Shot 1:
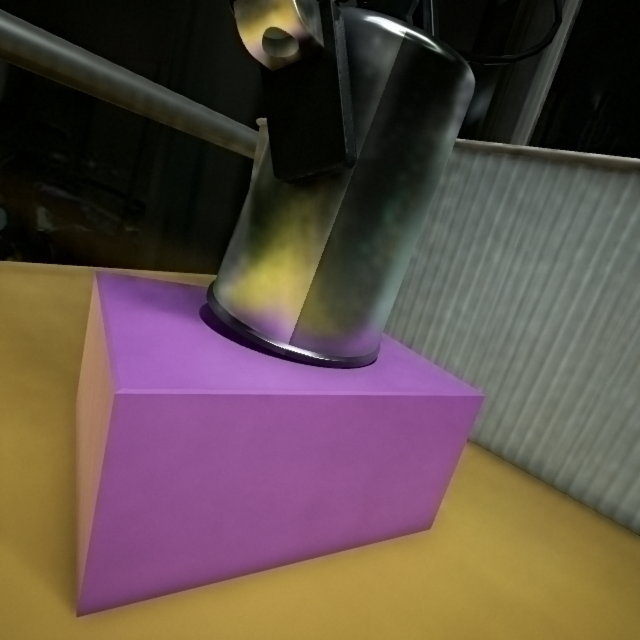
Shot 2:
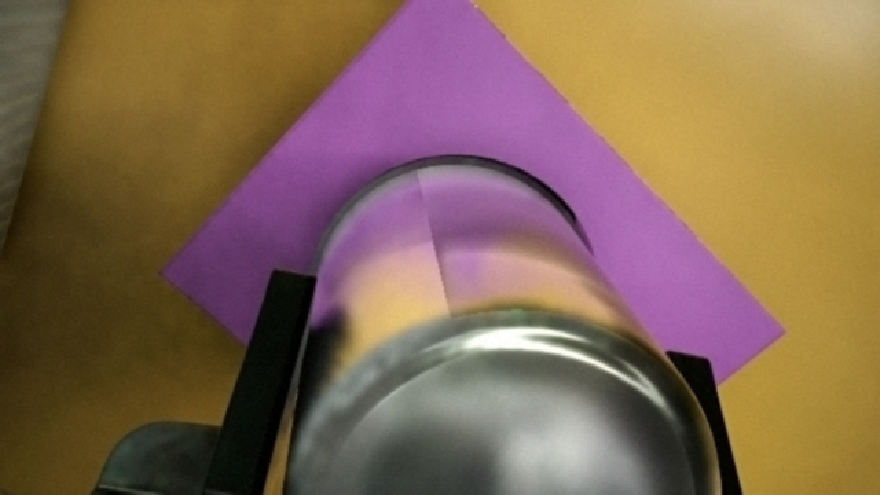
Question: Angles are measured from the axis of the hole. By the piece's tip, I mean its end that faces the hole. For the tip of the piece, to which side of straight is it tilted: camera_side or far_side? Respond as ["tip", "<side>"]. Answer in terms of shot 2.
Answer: ["tip", "far_side"]

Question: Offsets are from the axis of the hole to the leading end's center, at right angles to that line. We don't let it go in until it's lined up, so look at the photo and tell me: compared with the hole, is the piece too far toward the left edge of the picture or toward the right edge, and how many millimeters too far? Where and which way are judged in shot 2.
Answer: Toward the left edge, 1 mm

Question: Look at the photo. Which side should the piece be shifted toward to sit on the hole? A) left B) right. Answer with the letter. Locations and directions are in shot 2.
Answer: B

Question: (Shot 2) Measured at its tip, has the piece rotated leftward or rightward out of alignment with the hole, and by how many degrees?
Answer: Leftward, 5°
